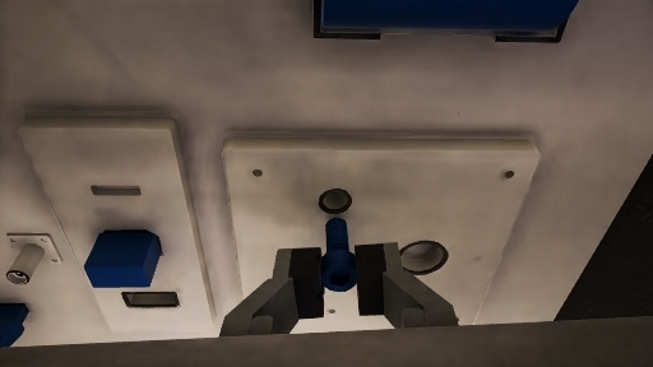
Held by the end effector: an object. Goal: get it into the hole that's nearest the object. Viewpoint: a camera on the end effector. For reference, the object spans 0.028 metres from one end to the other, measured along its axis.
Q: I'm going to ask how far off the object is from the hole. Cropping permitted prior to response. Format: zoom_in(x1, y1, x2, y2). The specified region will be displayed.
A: zoom_in(280, 150, 410, 280)
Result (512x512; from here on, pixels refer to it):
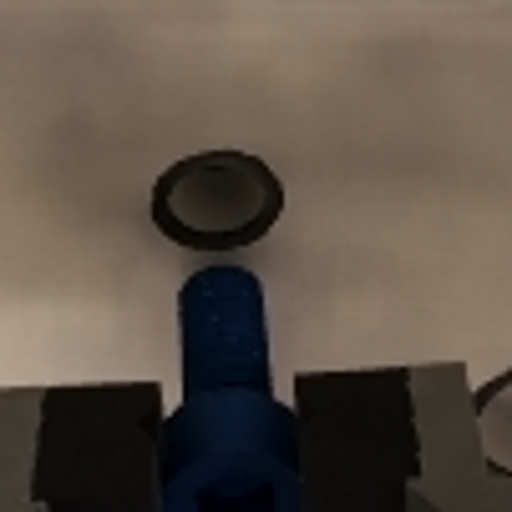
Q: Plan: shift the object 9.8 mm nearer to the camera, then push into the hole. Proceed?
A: Not yet. Tilt the object's rear end 6° further from the camera, pivoting on its leading end. Then make that move, and push it straight in.
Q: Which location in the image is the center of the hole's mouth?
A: [217, 202]
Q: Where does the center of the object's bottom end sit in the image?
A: [221, 296]
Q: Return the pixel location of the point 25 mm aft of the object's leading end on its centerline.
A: [233, 480]
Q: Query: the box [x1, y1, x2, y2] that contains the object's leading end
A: [178, 263, 263, 329]
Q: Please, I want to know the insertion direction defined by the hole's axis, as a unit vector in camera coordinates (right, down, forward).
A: [-0.03, -0.64, 0.77]
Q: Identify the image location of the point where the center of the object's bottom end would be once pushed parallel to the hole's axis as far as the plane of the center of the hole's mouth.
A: [219, 276]
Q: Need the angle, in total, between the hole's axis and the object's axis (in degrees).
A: 6°
